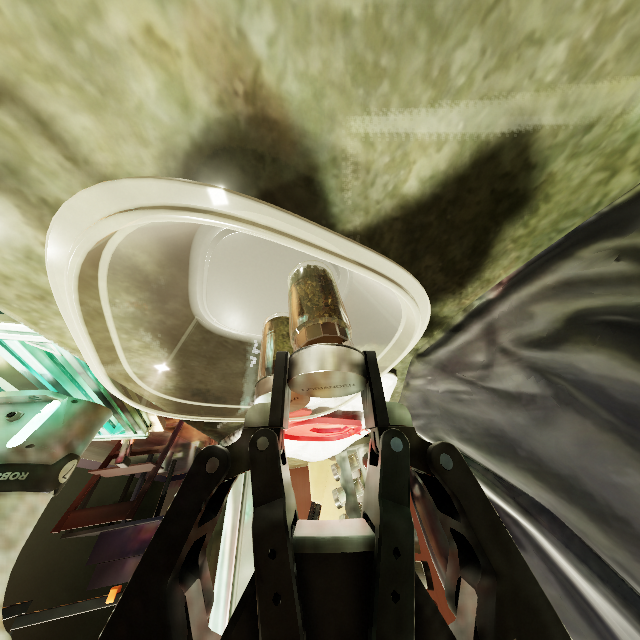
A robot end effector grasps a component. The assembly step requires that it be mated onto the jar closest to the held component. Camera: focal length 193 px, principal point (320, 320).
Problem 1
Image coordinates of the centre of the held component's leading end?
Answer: (326, 362)

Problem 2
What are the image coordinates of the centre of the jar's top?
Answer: (324, 354)

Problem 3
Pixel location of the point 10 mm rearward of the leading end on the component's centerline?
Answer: (327, 378)

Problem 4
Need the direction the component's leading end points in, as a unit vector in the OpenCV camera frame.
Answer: [-0.02, -0.80, 0.61]

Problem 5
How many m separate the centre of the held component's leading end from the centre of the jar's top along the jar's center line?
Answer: 0.0066 m

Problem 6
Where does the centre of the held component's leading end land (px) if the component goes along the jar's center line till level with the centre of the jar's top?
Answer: (325, 352)

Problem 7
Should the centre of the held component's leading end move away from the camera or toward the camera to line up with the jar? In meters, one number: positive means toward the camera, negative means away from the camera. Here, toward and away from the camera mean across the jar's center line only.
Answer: -0.0021

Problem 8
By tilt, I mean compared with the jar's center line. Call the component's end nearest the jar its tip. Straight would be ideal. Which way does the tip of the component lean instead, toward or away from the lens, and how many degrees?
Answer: Toward the lens, 7.2°

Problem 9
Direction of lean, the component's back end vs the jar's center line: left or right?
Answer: left

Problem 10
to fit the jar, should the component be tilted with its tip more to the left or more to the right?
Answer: left
